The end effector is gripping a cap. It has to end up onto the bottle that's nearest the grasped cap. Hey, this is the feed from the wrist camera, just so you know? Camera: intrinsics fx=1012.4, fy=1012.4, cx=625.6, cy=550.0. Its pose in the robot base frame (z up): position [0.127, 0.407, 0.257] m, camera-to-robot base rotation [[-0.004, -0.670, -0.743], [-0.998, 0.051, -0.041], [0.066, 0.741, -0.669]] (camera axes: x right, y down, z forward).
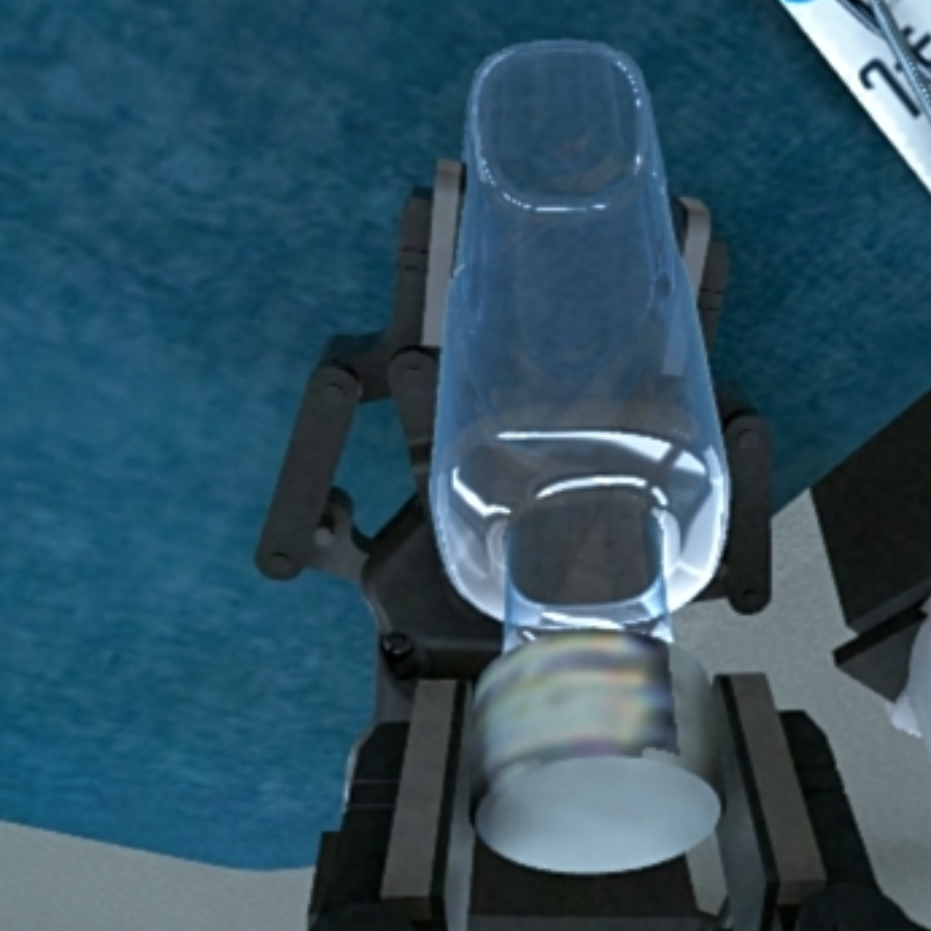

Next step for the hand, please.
Shift the cap 2.9 mm farther from the camera. Then push it straight on.

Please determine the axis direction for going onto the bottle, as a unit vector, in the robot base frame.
[0.00, 0.00, -1.00]

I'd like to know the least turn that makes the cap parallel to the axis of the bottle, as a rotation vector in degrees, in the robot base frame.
[0, 1, 0]

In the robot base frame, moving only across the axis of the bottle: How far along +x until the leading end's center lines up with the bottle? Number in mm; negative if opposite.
-2.9

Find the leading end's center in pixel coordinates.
[593, 701]

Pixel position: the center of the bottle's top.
[589, 665]

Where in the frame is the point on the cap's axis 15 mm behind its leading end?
[598, 798]

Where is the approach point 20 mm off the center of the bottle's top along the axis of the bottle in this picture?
[595, 785]

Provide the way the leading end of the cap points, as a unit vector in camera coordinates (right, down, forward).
[-0.07, -0.75, 0.65]

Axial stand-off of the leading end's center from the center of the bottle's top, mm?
8.3 mm

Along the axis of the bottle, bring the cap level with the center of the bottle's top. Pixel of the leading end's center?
[590, 653]

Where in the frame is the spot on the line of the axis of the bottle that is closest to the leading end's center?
[592, 712]
